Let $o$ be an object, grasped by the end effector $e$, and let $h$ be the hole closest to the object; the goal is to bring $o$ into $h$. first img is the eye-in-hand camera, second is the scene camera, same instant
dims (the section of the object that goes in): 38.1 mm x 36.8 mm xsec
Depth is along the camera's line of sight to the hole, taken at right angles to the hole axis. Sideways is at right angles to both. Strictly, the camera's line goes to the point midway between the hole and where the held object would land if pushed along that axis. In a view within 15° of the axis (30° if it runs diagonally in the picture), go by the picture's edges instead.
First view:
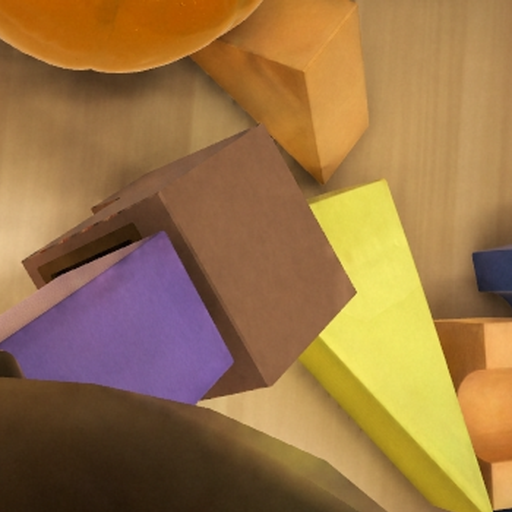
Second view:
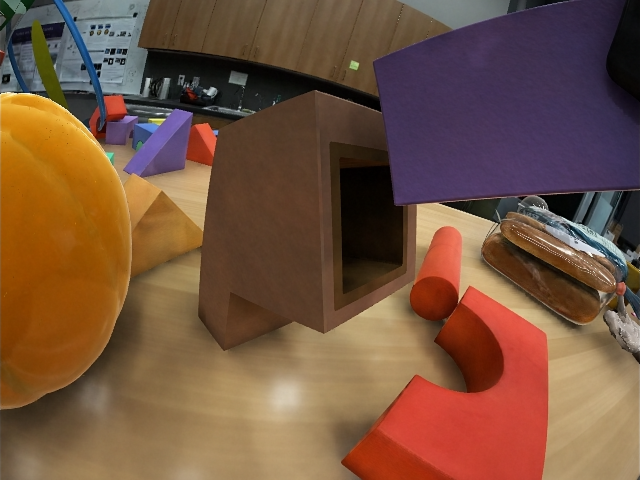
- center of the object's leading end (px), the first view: (144, 316)
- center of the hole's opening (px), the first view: (120, 314)
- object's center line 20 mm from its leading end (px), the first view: (100, 352)
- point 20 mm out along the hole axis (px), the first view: (76, 349)
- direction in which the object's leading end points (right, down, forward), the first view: [0.55, -0.38, 0.74]
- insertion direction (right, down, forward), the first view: [0.62, -0.44, 0.65]
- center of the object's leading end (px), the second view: (415, 139)
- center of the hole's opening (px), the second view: (377, 221)
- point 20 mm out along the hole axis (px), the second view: (435, 225)
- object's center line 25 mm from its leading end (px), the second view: (499, 122)
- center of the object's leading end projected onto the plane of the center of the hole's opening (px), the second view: (373, 143)
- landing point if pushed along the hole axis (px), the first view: (176, 289)
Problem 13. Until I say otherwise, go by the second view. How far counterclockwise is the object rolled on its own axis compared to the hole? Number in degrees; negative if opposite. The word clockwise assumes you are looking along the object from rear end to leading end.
-1
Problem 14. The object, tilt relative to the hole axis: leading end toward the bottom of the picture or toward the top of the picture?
down
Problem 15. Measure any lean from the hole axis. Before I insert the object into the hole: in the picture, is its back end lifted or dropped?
Lifted
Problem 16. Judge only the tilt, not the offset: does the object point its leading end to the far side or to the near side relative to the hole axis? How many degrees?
1 deg to the far side
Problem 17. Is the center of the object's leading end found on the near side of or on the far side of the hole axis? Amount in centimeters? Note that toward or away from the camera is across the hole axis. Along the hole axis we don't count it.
0.09 cm to the near side
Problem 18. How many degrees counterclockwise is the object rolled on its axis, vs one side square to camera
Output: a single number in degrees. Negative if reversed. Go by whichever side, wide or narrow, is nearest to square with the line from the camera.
-14
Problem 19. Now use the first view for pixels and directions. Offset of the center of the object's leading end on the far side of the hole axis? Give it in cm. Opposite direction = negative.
-2.46
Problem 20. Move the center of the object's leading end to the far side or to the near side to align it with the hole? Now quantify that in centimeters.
2.46 cm to the far side
